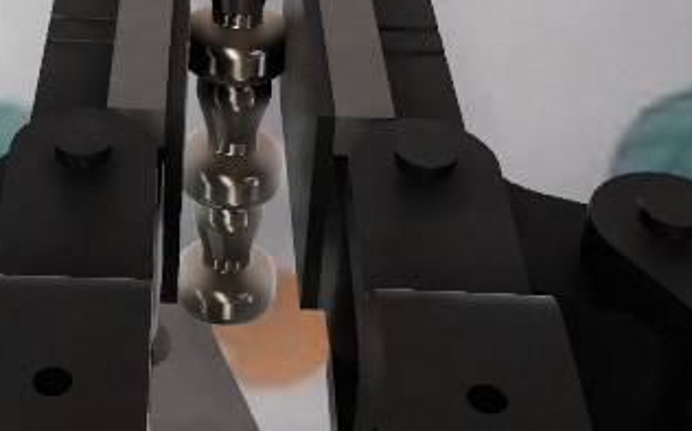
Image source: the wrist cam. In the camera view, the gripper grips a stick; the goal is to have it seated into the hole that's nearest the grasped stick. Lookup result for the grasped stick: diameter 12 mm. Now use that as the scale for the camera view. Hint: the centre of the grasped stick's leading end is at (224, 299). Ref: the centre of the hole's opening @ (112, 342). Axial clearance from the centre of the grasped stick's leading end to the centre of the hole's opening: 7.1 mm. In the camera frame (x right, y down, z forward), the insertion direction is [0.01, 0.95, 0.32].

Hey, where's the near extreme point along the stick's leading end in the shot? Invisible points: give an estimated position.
(225, 331)

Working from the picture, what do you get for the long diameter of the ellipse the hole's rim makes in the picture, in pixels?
120 px

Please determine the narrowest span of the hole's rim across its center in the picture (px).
64 px

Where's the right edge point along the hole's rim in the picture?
(172, 343)

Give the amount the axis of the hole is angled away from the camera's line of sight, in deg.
59°

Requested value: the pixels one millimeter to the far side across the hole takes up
4.4

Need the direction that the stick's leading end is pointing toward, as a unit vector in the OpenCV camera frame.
[-0.01, 0.90, 0.44]

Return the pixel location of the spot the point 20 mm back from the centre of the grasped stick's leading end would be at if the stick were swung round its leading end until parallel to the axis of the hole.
(226, 144)

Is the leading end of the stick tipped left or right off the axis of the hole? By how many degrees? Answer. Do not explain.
Left, 1°

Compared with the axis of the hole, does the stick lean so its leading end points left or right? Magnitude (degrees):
Left, 1°

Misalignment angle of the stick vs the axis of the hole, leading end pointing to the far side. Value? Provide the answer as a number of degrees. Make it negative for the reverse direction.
7

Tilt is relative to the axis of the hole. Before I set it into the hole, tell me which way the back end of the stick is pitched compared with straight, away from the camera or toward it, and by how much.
Toward the camera by 7°

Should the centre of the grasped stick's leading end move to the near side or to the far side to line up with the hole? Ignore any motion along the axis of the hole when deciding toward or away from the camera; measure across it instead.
Far side
